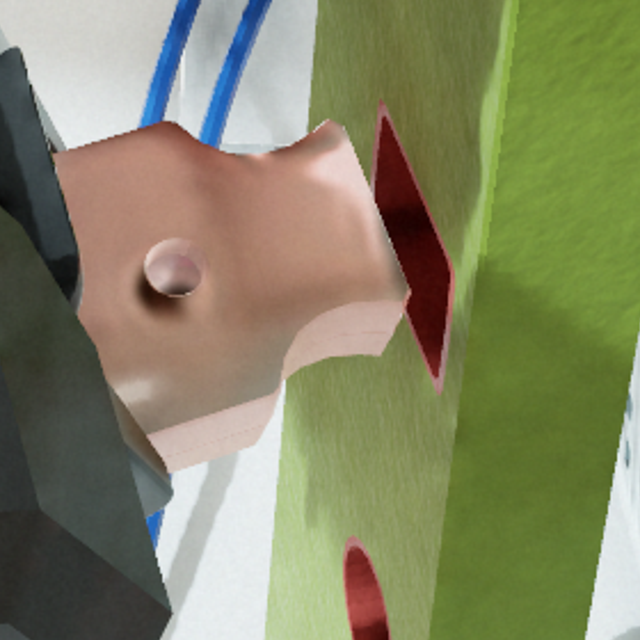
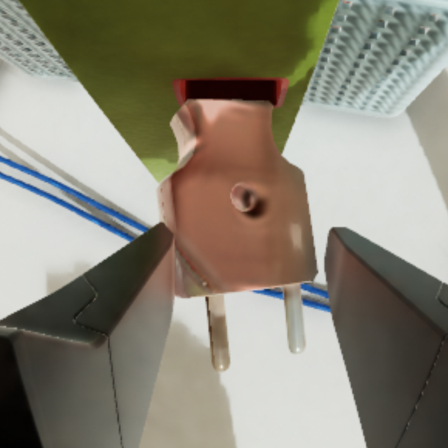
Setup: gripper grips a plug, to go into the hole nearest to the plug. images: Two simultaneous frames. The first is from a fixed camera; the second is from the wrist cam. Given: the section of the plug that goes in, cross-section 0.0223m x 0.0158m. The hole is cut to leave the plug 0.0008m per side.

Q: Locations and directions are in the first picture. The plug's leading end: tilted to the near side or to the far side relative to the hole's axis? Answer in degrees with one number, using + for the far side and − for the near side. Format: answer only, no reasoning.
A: 5

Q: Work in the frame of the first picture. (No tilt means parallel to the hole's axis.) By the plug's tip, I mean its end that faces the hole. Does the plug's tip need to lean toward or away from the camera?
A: It needs to lean toward the camera.

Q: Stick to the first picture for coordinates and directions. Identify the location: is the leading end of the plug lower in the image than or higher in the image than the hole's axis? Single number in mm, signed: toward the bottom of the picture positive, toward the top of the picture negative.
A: -2

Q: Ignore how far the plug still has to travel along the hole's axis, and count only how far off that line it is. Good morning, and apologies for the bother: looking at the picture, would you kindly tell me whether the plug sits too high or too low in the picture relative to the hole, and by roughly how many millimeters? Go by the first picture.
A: Too high, by 2 mm

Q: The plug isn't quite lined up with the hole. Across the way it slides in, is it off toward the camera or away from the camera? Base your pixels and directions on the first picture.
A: away

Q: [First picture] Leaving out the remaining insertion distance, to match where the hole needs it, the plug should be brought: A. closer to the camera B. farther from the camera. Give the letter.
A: A

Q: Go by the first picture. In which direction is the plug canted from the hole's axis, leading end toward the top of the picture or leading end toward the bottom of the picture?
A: Up

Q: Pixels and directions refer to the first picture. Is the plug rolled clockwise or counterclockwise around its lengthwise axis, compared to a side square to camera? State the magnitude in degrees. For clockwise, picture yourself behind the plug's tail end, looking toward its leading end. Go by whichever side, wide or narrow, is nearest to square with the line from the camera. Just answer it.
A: Counterclockwise, 20 degrees

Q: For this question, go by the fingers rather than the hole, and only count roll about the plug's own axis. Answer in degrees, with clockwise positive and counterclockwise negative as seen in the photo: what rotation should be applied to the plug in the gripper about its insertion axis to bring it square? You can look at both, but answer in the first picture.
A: -17°

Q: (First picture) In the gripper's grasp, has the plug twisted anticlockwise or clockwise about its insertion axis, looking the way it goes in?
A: Clockwise

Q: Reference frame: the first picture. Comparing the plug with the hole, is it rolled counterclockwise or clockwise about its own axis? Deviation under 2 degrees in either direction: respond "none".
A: Clockwise
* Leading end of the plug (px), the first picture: (368, 234)
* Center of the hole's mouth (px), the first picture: (410, 246)
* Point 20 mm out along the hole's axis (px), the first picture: (221, 279)
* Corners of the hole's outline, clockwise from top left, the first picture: (382, 106), (452, 271), (437, 387), (370, 223)
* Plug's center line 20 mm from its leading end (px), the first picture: (186, 282)
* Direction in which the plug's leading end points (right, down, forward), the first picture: [0.88, -0.25, 0.39]
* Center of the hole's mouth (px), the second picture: (230, 94)
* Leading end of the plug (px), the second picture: (219, 108)
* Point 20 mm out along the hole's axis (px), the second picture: (231, 176)
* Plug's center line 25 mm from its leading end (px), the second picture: (232, 213)
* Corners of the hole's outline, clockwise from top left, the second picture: (176, 80), (283, 79), (277, 106), (184, 107)
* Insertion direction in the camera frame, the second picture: [0.01, -0.97, 0.25]
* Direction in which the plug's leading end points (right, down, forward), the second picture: [-0.11, -0.96, 0.26]
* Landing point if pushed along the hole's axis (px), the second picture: (219, 94)
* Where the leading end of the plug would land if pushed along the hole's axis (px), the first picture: (402, 228)

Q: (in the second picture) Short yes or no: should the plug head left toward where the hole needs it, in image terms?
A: No

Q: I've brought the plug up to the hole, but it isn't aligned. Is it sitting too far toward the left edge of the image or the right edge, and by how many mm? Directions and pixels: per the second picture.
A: The left edge, 3 mm
